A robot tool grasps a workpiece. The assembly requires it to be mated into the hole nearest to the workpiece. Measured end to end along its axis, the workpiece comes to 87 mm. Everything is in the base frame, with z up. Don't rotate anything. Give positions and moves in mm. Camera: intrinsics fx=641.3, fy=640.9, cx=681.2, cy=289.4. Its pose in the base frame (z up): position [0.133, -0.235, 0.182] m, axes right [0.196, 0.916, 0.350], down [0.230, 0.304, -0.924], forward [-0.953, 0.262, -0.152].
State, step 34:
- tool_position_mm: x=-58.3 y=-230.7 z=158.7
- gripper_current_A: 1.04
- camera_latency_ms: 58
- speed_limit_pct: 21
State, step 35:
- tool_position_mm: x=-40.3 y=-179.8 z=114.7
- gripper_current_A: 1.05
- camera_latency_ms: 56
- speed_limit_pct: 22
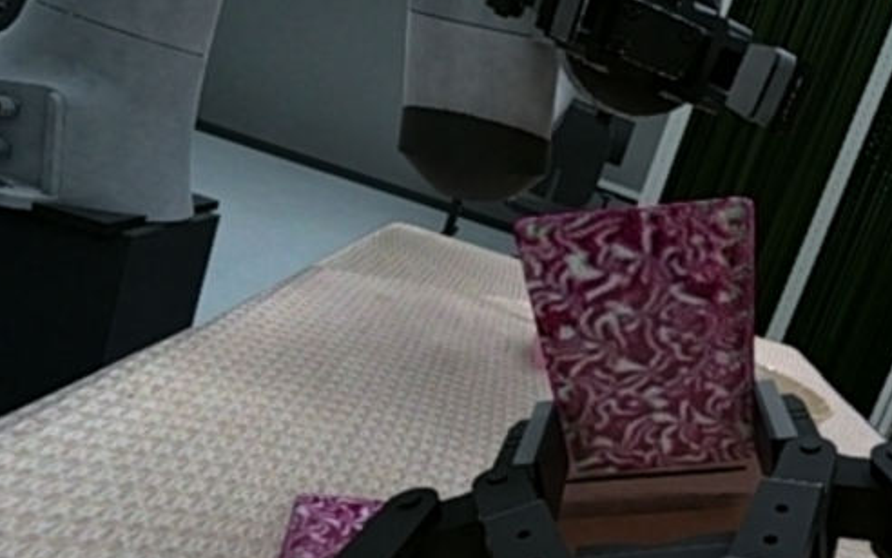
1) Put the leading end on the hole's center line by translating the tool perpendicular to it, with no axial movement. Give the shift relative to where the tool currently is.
x=-1.8 y=-2.7 z=-0.4
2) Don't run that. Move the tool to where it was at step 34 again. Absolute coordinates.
x=-58.3 y=-230.7 z=158.7
